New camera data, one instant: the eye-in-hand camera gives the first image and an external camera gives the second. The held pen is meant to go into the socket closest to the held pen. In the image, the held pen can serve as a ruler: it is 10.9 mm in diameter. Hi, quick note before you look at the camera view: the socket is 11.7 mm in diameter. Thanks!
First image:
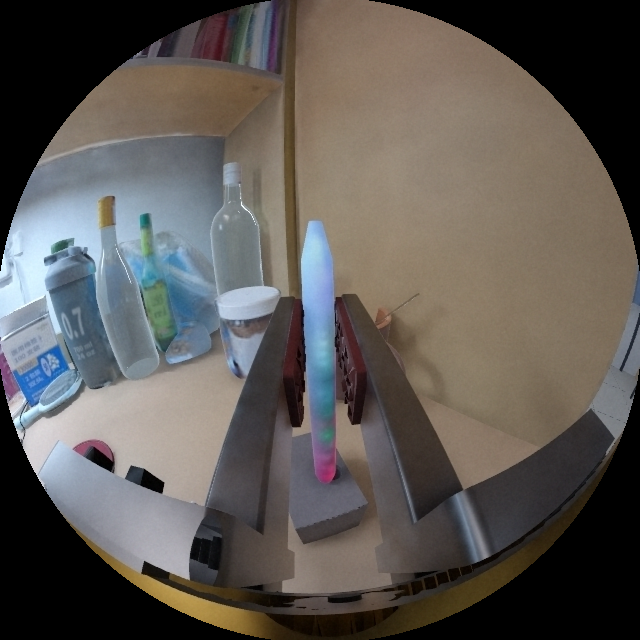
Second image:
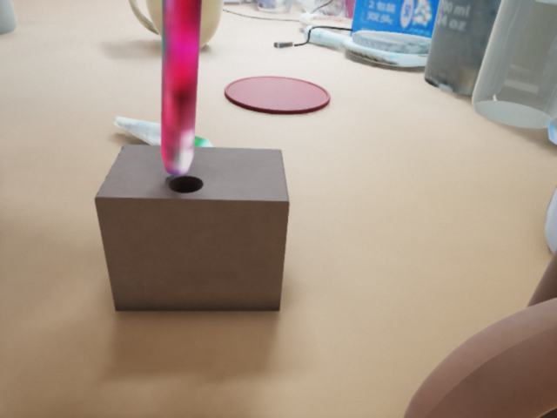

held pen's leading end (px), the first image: (325, 477)
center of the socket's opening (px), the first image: (331, 471)
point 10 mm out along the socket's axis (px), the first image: (332, 463)
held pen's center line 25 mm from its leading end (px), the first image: (324, 452)
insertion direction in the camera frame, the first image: [0.02, 0.92, 0.39]
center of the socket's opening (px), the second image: (186, 184)
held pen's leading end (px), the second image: (176, 169)
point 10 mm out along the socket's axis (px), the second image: (184, 158)
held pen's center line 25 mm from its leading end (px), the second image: (179, 101)
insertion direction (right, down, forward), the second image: [-0.06, 0.84, 0.54]
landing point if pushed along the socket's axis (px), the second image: (177, 176)
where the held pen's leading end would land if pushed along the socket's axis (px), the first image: (325, 479)

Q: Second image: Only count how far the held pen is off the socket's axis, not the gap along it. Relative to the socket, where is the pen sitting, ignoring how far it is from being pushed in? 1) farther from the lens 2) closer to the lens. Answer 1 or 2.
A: 1

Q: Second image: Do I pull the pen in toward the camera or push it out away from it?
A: Pull it in toward the camera, 5.9 mm.

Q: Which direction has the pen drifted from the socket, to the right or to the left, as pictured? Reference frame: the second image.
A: It has drifted to the left.

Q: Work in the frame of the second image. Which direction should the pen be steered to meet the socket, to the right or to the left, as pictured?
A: It should be steered to the right.

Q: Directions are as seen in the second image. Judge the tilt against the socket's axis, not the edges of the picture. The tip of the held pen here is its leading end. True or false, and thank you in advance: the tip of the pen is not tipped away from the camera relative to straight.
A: False

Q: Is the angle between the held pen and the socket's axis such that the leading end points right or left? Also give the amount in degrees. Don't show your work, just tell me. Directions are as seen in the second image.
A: 4.8° left

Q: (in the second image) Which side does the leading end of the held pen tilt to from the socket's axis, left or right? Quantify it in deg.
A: 4.8° left
